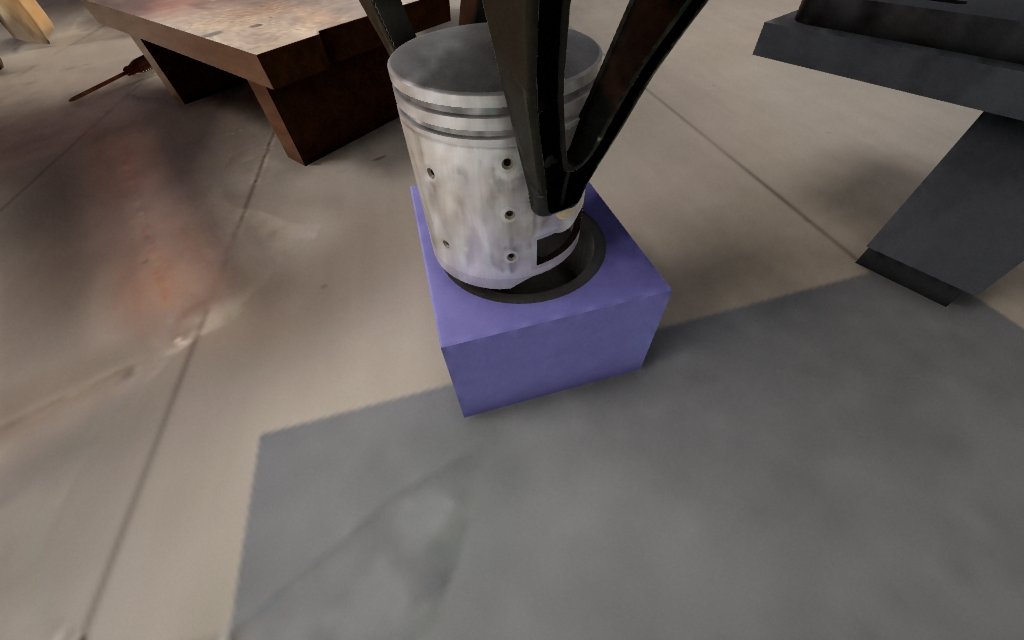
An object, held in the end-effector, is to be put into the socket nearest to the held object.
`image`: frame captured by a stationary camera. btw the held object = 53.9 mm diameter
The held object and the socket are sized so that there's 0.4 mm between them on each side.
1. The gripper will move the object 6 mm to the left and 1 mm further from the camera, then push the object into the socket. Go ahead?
Not yet. That move goes the wrong way. Move the object 6 mm to the right and 1 mm further from the camera. Then slide it straight in.

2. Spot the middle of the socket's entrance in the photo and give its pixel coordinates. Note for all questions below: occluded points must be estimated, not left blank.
(521, 242)

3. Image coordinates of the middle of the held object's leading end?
(505, 236)

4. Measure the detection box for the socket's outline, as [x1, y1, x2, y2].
[450, 200, 594, 294]

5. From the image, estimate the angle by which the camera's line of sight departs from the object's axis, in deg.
51°

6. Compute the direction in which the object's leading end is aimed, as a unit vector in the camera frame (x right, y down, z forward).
[0.03, 0.63, 0.78]

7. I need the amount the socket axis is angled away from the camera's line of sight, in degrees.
51°

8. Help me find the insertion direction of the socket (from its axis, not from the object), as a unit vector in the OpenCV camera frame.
[0.05, 0.63, 0.77]

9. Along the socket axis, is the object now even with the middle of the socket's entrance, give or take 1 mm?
no

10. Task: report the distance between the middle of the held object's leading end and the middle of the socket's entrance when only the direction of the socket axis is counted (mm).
4 mm

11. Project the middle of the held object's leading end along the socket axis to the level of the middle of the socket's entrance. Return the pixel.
(506, 244)
